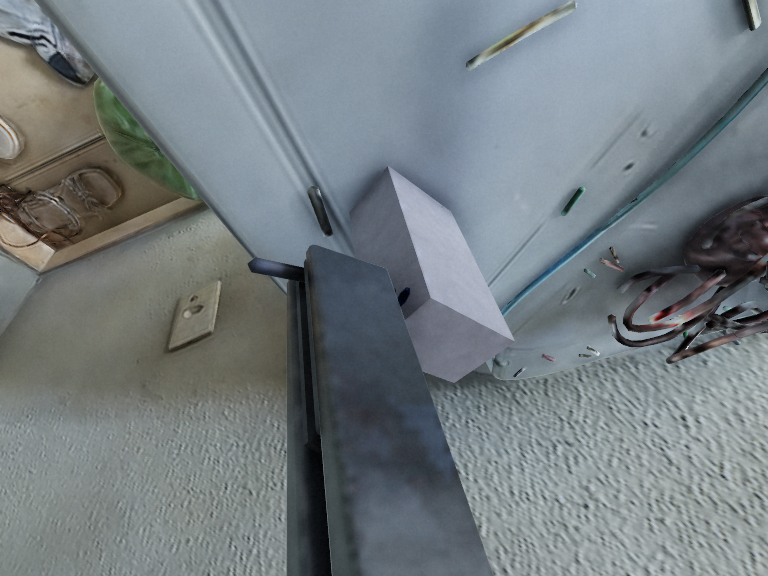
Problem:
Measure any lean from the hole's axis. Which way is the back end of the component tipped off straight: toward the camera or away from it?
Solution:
The back end is tipped toward the camera.
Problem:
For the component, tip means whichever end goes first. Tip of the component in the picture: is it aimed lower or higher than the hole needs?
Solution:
higher
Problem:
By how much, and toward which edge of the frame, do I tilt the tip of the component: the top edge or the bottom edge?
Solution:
12° toward the bottom edge
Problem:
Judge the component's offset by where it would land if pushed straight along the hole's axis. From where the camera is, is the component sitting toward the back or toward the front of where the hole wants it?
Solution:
back
